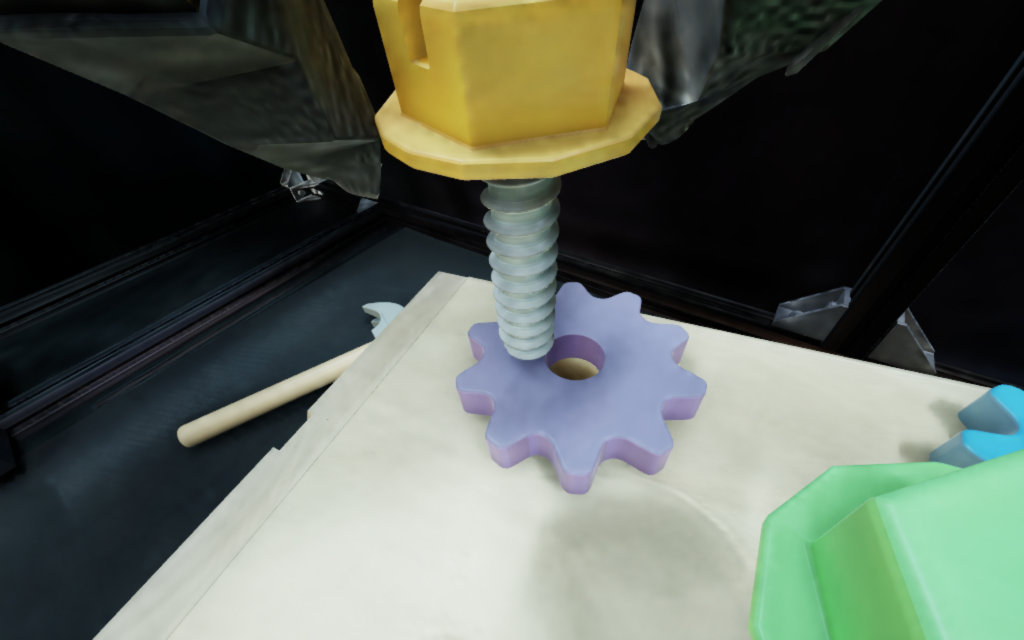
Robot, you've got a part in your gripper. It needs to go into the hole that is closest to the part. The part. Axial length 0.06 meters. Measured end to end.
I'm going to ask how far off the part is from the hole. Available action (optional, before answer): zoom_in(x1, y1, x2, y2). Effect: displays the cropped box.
zoom_in(280, 40, 640, 400)
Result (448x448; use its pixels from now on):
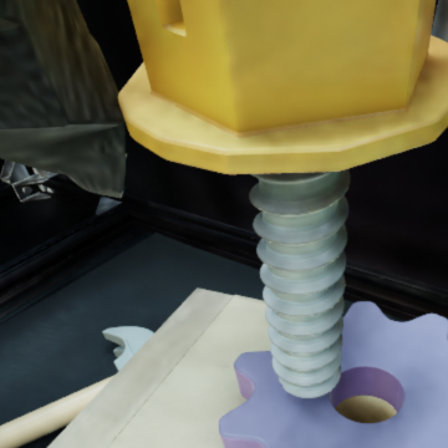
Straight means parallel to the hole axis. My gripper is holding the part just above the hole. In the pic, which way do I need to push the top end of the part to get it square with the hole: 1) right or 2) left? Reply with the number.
2
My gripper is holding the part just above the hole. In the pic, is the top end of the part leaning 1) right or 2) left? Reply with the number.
1
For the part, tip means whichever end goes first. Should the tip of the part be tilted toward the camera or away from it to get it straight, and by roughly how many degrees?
Toward the camera, 5°
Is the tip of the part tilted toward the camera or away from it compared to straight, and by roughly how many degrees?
Away from the camera, 5°
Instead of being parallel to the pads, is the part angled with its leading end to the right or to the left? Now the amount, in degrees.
0°
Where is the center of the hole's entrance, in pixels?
(366, 392)
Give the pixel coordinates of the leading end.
(309, 375)
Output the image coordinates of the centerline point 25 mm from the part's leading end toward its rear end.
(305, 264)
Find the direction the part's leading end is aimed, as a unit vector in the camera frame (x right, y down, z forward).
[0.06, 0.65, 0.76]
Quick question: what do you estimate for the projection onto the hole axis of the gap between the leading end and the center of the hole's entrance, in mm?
4.0
